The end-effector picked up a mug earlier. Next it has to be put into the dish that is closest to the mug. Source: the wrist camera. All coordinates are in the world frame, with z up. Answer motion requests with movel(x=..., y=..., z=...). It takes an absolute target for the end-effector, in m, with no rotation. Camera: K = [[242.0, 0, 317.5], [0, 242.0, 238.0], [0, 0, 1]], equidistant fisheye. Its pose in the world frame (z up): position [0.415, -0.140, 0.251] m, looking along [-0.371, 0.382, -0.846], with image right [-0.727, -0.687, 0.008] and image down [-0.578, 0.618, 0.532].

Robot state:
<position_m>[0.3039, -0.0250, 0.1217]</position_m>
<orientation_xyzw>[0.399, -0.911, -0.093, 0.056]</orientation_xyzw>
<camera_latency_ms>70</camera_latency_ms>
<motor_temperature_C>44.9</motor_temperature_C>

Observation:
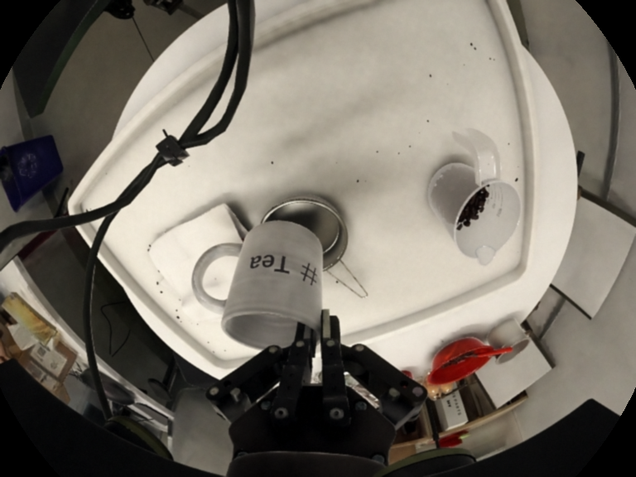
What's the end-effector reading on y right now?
-0.0250 m
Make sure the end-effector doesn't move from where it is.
movel(x=0.3039, y=-0.0250, z=0.1217)
